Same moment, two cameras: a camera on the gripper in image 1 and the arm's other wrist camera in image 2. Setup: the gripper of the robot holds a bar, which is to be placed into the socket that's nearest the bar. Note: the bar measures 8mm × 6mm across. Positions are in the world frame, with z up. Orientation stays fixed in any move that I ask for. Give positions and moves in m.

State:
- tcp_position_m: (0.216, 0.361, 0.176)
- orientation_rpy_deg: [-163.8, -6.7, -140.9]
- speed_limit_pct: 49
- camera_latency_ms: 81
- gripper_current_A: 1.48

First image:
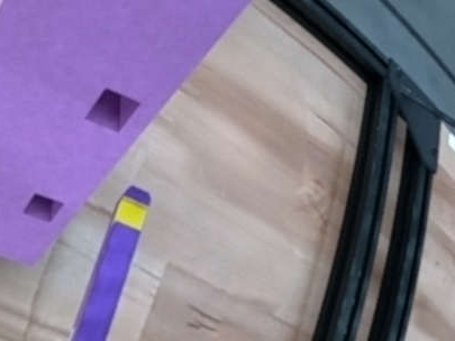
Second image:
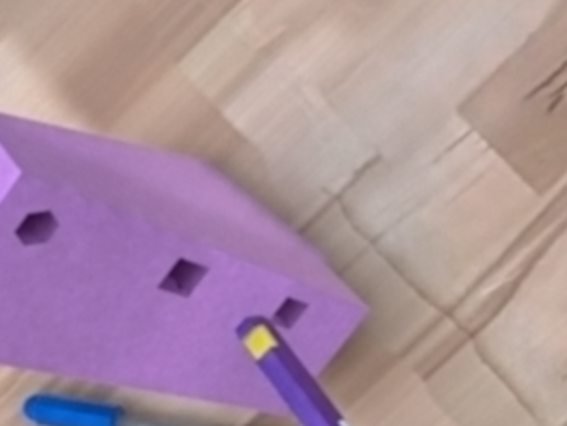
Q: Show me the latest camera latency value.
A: 81 ms
